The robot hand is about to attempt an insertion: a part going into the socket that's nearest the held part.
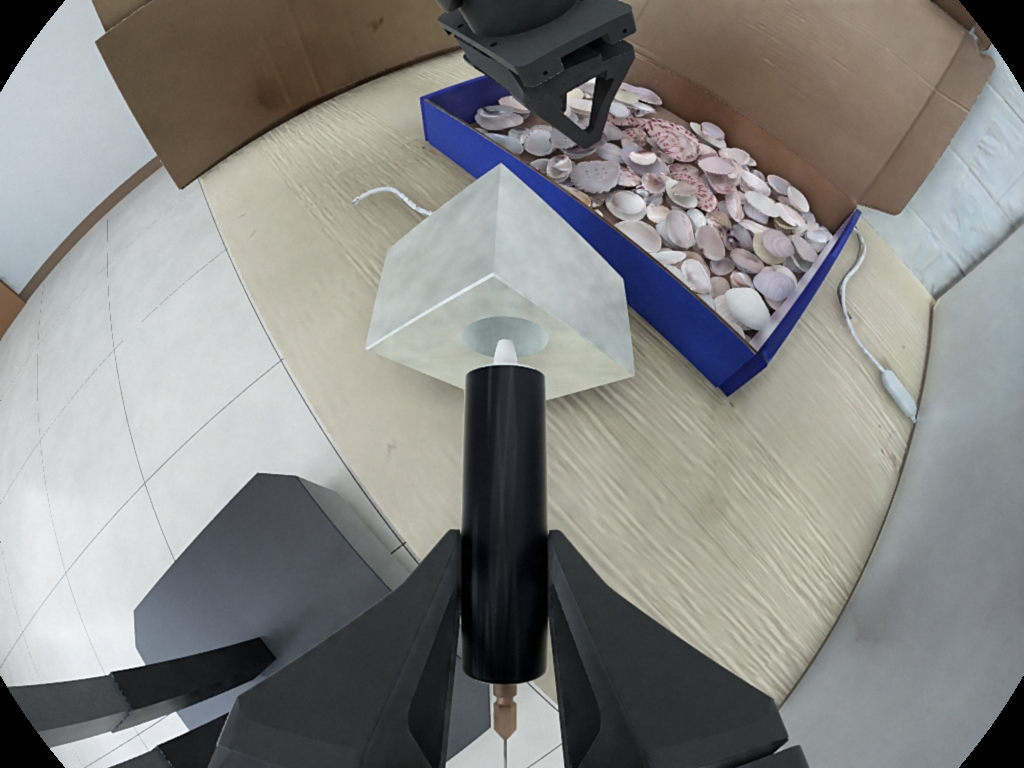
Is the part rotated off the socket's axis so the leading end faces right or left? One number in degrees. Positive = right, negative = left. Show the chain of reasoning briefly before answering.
Leading end at [505, 342]
50 mm back along its center line: [504, 509]
If it were straight, that would be at [499, 509]
The difference has a component of 5.1 px right
At about 3.69 px/mm, that's 5.1 / 3.69 = 1.4 mm
Its back end leans asin(1.4 / 50) = 2° that way, so its leading end points left
So: -2

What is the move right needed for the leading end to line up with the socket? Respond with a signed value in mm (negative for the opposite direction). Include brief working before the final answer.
Leading end at [505, 342], socket at [505, 339]
Gap along the axis ≈ 1.2 mm
Pushed straight in, it lands at [505, 339]
Its miss has a component of 0.3 px right
Scale that way ≈ 3.25 px/mm
Offset = 0.3 / 3.25 = 0.1 mm
So: -0.1
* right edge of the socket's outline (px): [548, 341]
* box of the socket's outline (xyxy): [462, 316, 548, 358]
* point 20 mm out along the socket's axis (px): [503, 400]
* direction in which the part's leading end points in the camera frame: [0.00, -0.95, 0.32]
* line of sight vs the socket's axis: 61 degrees
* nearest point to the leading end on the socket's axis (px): [505, 342]
